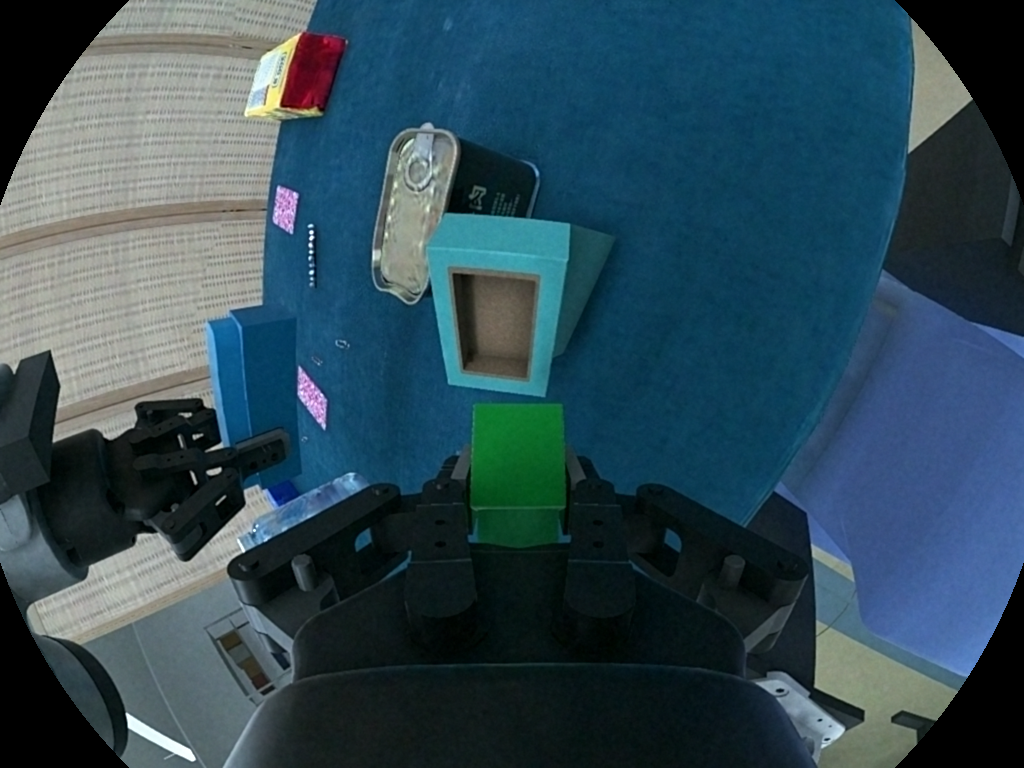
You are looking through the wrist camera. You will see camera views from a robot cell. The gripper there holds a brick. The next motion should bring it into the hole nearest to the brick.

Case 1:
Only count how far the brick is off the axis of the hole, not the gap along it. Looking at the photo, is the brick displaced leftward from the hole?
No

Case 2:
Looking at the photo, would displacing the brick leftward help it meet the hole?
Yes

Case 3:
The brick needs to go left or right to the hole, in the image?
Left

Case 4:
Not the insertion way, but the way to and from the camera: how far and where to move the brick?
9.2 mm closer to the camera

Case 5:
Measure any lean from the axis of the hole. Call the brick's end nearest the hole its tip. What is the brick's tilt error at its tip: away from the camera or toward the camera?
The tip is off by 12° toward the camera.

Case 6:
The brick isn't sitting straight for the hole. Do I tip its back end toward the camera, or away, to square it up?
Toward

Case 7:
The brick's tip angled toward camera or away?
toward

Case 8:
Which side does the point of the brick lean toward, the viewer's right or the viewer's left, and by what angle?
The viewer's left, 9°

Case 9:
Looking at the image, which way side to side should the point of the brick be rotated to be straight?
Right
